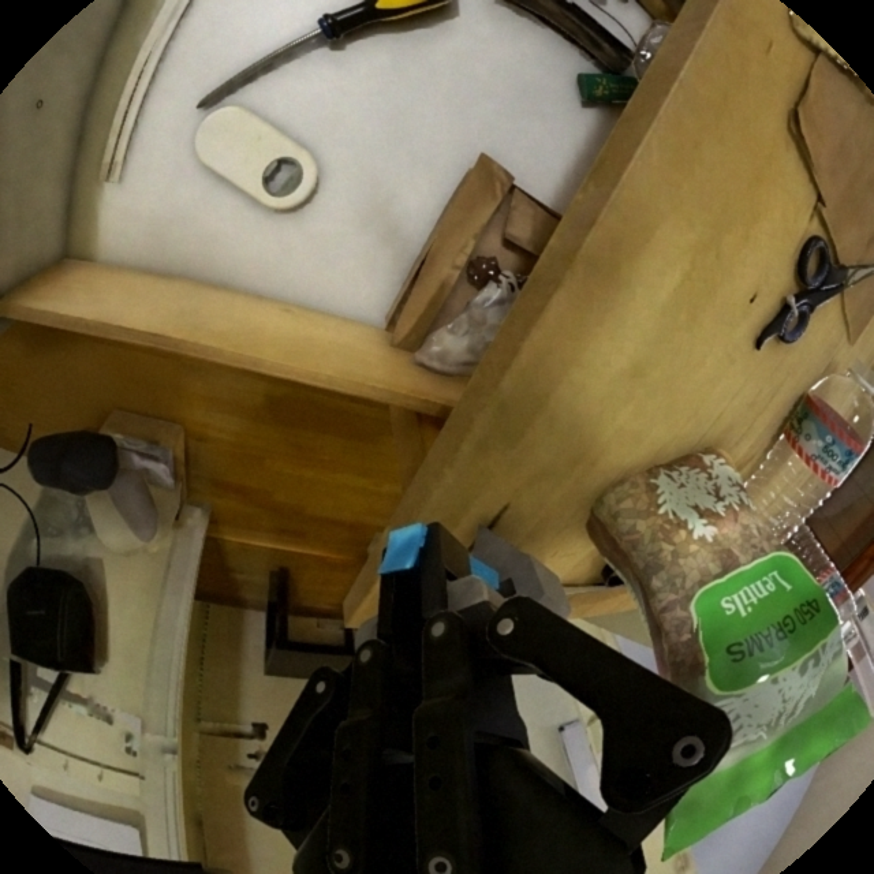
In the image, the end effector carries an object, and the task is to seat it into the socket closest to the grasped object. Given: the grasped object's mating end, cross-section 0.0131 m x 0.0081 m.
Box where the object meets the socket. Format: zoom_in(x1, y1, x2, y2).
zoom_in(440, 500, 580, 640)
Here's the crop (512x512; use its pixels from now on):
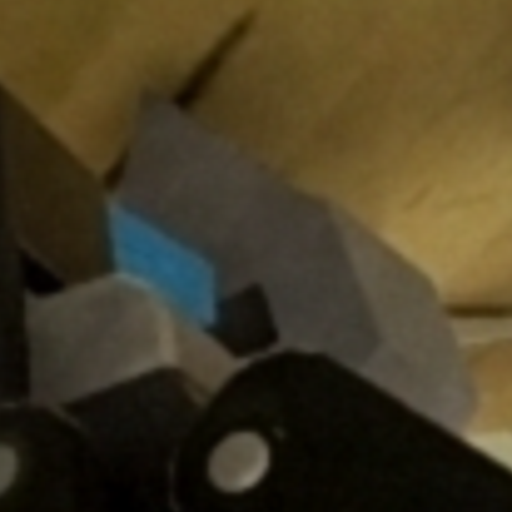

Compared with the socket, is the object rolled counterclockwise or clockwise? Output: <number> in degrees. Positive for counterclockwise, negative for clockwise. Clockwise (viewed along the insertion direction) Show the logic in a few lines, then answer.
Across its leading end, its midline runs from (165,274) to (167,337)
Matched to the socket, that would run from (157,277) to (175,335)
So it's rolled about 14° clockwise
=> -14

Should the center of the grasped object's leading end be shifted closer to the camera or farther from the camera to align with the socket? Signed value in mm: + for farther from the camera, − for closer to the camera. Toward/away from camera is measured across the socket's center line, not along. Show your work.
Leading end at (166,305), socket at (222,333)
Gap along the axis ≈ 10.3 mm
Pushed straight in, it lands at (205,326)
Its miss has a component of 18.6 px farther from the camera
Scale that way ≈ 6.83 px/mm
Offset = 18.6 / 6.83 = 2.7 mm
=> -2.7

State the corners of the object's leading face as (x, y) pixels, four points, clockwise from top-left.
(117,285), (214,263), (218,327), (119,347)

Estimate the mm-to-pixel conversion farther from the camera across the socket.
6.9

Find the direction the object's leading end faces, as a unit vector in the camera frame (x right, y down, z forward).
[0.56, 0.54, 0.62]

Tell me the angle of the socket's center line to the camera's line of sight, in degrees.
30 degrees

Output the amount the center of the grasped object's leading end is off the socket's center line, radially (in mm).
2.7 mm

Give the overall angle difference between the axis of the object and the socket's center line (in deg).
1 degree
